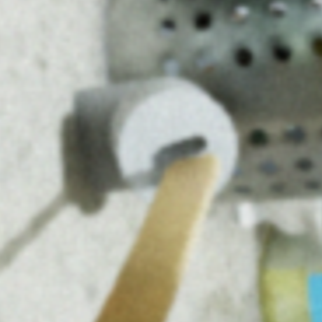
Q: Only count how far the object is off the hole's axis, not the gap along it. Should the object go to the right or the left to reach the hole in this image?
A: The left
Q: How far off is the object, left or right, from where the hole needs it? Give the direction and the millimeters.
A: 5.6 mm right
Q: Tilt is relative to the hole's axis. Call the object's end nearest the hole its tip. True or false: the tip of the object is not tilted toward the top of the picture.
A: False
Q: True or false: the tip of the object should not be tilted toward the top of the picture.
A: True
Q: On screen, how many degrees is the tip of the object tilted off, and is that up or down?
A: 6°, up
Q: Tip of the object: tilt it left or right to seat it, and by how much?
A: Left by 16°
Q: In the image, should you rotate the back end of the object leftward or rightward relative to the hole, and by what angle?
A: Rightward, 16°
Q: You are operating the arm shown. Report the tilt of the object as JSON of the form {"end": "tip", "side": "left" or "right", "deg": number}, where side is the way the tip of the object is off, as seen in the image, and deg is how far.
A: {"end": "tip", "side": "right", "deg": 16}
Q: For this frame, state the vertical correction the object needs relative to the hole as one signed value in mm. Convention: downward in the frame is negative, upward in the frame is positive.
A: +2.0 mm
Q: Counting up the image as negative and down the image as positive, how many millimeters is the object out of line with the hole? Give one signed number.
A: +2.0 mm
